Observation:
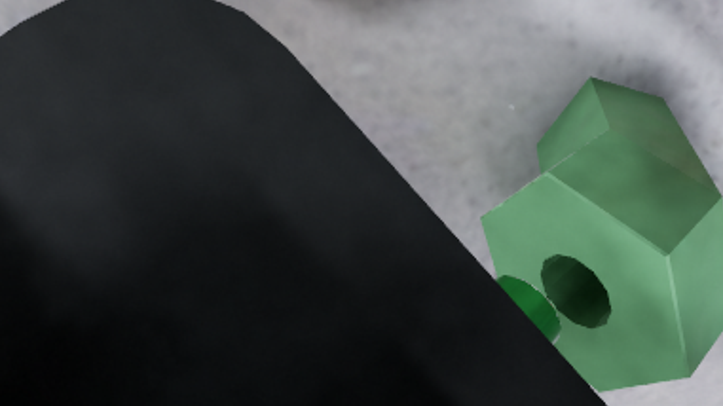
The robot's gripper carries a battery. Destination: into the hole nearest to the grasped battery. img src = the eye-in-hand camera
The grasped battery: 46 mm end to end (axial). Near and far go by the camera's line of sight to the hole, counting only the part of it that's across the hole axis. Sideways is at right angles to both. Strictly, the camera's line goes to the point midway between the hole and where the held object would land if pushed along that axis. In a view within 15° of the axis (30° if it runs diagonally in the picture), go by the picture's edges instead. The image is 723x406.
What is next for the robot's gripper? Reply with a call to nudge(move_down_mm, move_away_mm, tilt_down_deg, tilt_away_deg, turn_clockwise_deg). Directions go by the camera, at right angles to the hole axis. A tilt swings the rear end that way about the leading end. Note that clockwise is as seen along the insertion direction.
nudge(4.5, 10.6, -6, -6, 0)

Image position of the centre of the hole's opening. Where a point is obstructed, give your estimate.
(574,291)

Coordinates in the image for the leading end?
(529,304)

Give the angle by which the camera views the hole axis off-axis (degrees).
53 deg

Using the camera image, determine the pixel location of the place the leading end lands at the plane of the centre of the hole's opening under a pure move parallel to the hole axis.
(582,256)
